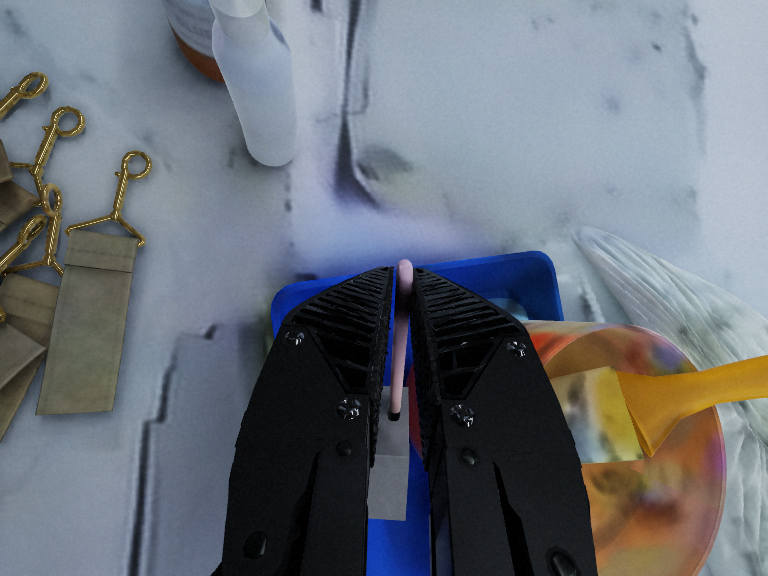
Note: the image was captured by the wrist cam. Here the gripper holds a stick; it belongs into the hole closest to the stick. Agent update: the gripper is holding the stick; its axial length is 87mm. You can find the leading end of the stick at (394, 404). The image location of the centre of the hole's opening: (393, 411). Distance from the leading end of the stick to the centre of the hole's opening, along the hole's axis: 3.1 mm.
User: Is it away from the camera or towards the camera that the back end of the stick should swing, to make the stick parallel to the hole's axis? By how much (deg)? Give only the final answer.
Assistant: Away, 12 deg
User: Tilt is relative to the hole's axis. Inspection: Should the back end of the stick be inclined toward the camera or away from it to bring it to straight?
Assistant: The back end should be inclined 12° away from the camera.
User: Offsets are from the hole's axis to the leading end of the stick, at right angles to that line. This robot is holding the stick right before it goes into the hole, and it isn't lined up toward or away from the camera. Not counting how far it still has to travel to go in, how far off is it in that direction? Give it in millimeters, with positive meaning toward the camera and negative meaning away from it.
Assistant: -2 mm
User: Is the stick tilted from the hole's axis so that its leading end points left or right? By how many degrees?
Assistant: Left, 1 deg
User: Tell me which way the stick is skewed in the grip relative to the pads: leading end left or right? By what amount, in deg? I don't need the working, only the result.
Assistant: 0 deg
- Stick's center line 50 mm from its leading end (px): (399, 338)
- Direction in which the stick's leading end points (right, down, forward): [-0.02, 0.78, 0.63]
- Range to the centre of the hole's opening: 17.5 cm
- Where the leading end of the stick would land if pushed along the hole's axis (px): (394, 408)
